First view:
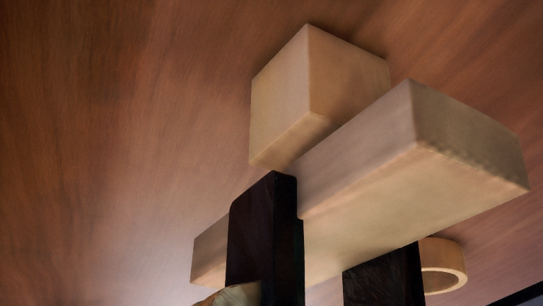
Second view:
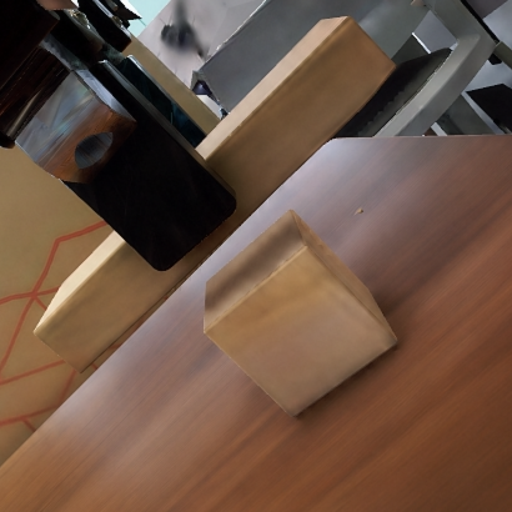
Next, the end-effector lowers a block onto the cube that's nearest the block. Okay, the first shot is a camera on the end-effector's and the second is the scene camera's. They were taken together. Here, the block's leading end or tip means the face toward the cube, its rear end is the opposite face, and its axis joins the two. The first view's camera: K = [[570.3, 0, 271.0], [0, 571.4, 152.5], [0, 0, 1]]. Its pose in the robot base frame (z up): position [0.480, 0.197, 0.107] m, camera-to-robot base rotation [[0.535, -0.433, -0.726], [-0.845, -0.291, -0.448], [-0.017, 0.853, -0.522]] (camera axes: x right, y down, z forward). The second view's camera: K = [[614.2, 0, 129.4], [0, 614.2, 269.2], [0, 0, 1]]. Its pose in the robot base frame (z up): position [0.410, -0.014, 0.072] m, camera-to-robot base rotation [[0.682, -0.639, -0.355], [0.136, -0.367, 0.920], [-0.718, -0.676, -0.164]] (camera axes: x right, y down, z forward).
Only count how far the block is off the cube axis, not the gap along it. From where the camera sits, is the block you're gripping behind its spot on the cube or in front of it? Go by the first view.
In front

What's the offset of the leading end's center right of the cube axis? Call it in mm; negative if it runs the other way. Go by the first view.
0.6

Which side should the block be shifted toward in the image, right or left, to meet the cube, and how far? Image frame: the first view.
Left, 0.6 mm

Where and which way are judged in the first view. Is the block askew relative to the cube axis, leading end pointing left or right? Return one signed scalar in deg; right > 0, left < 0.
0.6

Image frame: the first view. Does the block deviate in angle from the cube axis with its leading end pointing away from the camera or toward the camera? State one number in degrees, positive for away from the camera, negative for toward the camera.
-0.8

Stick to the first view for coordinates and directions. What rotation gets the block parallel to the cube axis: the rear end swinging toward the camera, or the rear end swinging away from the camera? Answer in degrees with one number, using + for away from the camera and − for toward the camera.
-0.8

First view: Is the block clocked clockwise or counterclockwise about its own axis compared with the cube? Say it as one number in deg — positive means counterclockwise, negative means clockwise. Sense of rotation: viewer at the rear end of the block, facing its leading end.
0.6
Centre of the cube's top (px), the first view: (321, 156)
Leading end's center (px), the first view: (325, 190)
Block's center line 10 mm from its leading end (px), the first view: (326, 228)
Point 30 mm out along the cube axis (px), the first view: (325, 266)
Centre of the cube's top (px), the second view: (248, 266)
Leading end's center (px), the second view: (221, 223)
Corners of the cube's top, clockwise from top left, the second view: (203, 282), (292, 205), (307, 244), (200, 334)
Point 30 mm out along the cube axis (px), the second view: (154, 173)
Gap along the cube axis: 11.4 mm
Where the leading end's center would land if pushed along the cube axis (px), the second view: (256, 257)
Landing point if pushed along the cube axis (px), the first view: (323, 151)
